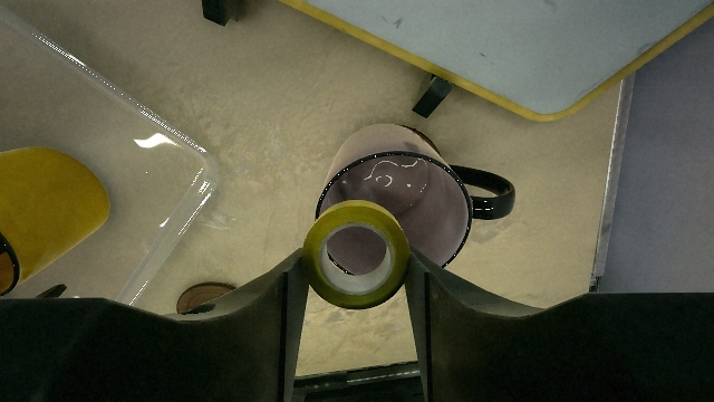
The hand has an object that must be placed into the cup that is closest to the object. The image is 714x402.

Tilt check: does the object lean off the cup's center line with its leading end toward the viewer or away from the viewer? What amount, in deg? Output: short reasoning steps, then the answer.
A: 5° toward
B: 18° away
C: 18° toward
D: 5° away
If it were straight, the object would be seen about 36° from end-on
It's seen about 18° from end-on
Its rear end leans 36 - 18 = 18° toward the viewer, so its leading end points away from the viewer
Answer: B
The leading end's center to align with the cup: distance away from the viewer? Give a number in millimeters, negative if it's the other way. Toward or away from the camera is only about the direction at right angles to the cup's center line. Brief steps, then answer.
Leading end at [356, 247], cup at [392, 225]
Gap along the axis ≈ 26.5 mm
Pushed straight in, it lands at [357, 219]
Its miss has a component of 8.8 px toward the viewer
Scale that way ≈ 1.49 px/mm
Offset = 8.8 / 1.49 = 5.9 mm
Answer: +5.9
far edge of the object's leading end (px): [361, 291]
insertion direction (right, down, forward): [0.01, -0.45, 0.89]
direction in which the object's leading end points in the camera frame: [0.01, -0.15, 0.99]
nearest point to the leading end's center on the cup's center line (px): [398, 253]
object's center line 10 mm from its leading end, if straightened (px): [356, 259]
